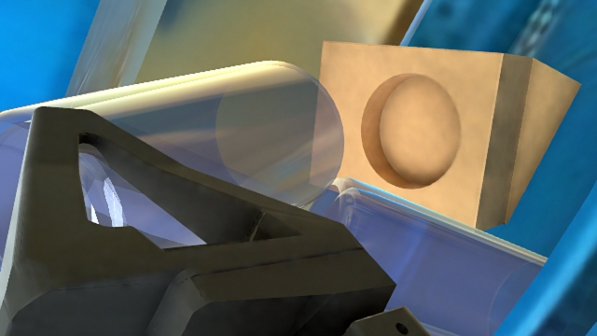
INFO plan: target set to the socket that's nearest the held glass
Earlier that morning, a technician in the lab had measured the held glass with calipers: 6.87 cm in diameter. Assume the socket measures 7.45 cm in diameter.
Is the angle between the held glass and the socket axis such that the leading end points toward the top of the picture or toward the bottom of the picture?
up
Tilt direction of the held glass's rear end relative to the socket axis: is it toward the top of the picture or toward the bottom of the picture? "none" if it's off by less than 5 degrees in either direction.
down
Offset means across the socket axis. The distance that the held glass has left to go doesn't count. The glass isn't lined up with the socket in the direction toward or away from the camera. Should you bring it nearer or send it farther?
Farther
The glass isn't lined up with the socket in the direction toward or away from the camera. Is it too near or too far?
Too near
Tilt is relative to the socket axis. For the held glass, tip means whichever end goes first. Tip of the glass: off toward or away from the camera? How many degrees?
Away, 16°
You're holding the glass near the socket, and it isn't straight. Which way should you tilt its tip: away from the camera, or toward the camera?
toward
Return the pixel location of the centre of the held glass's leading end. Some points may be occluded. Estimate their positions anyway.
(275, 136)
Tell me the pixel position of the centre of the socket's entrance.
(407, 131)
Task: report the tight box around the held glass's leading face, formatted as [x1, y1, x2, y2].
[213, 60, 345, 208]
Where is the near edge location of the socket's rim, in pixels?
(460, 128)
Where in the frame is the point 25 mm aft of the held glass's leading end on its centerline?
(246, 147)
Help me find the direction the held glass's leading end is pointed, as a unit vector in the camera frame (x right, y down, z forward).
[0.45, -0.24, 0.86]
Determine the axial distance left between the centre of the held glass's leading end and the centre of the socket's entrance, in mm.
130.0
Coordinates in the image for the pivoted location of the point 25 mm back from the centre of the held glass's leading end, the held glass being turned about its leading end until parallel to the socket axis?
(233, 139)
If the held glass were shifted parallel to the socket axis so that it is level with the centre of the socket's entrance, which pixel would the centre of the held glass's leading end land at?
(425, 127)
